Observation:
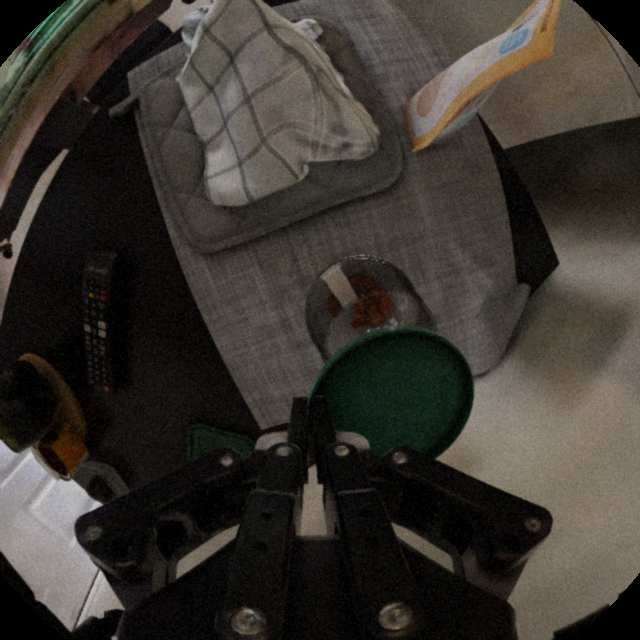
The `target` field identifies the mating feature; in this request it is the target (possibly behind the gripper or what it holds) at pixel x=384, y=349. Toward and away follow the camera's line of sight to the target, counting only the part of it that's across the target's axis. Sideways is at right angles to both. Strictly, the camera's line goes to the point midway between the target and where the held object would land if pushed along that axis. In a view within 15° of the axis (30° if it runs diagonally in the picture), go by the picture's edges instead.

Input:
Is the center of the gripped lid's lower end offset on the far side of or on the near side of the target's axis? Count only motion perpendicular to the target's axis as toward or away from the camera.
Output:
far side
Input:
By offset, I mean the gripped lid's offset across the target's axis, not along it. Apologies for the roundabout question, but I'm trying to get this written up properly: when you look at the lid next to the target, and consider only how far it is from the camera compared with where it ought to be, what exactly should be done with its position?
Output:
Move it closer to the camera
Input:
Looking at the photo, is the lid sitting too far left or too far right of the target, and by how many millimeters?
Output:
Too far left, 9.4 mm
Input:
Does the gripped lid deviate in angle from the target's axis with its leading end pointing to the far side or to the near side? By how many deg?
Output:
far side, 4 degrees
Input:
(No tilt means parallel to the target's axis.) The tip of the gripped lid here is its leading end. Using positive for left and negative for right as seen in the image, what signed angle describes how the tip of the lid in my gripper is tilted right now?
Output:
2°
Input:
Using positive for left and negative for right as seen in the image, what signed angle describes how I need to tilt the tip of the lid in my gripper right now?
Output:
-2°
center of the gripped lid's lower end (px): (393, 406)
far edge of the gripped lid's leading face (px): (419, 457)
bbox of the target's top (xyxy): [323, 290, 439, 400]
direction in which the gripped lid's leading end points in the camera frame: [-0.03, -0.24, 0.97]
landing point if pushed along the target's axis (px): (381, 379)
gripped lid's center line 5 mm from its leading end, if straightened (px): (396, 412)
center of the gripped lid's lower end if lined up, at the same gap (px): (398, 374)
